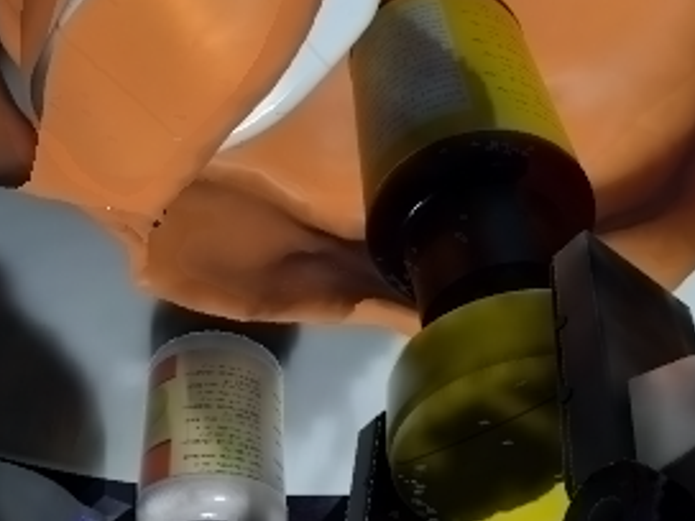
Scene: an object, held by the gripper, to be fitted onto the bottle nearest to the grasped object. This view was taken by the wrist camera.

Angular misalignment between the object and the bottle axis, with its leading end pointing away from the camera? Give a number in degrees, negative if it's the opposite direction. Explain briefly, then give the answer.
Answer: Leading end at [522, 385]
10 mm back along its center line: [533, 441]
If it were straight, that would be at [536, 443]
The difference has a component of 2.0 px toward the camera
At about 3.52 px/mm, that's 2.0 / 3.52 = 0.6 mm
Its tail end leans asin(0.6 / 10) = 3° that way, so its leading end points away from the camera
Answer: 3
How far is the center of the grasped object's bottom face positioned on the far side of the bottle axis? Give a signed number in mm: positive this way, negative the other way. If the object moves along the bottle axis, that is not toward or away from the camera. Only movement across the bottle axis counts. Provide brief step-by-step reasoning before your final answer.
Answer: Leading end at [522, 385], bottle at [505, 321]
Gap along the axis ≈ 30.0 mm
Pushed straight on, it lands at [486, 244]
Its miss has a component of 79.8 px toward the camera
Scale that way ≈ 3.64 px/mm
Offset = 79.8 / 3.64 = 21.9 mm
Answer: -21.9
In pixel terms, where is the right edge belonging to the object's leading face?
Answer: [654, 356]
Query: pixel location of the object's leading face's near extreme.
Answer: [499, 294]
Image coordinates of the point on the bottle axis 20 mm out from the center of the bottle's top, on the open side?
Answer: [527, 407]
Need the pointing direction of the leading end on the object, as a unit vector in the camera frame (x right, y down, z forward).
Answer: [-0.10, -0.75, 0.65]
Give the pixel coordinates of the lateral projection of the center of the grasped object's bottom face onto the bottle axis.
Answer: [539, 455]
